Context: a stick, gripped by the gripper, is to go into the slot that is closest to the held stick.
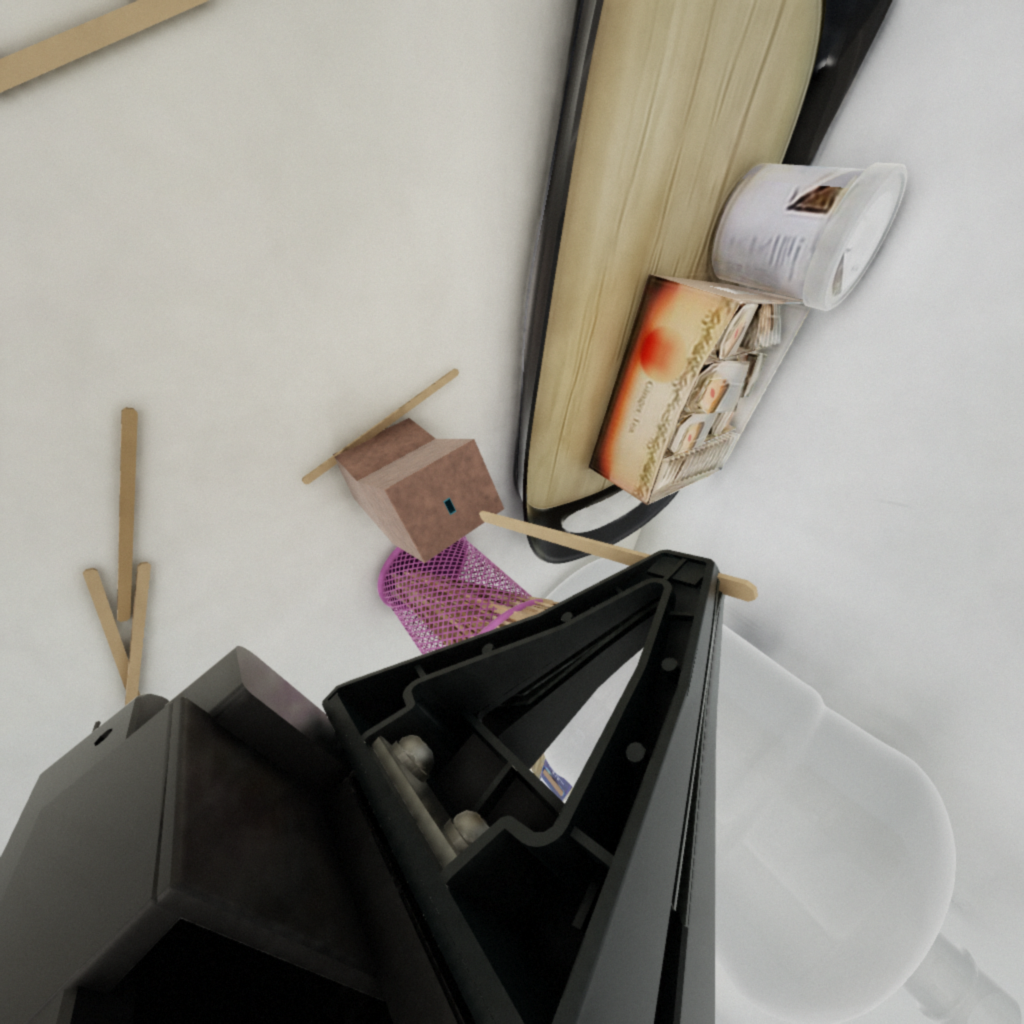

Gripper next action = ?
It's lined up and straight, so slide it straight in.
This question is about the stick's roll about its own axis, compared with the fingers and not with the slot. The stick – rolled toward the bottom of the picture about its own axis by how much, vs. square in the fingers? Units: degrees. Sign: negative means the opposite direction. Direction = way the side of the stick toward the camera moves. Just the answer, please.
-8.3
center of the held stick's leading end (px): (481, 515)
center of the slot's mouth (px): (449, 506)
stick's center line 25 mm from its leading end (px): (516, 525)
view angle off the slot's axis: 27.2°
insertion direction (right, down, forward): [-0.56, -0.14, 0.82]
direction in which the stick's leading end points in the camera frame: [-0.57, -0.14, 0.81]
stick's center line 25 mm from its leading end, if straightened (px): (516, 526)
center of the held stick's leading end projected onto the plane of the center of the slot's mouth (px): (449, 506)
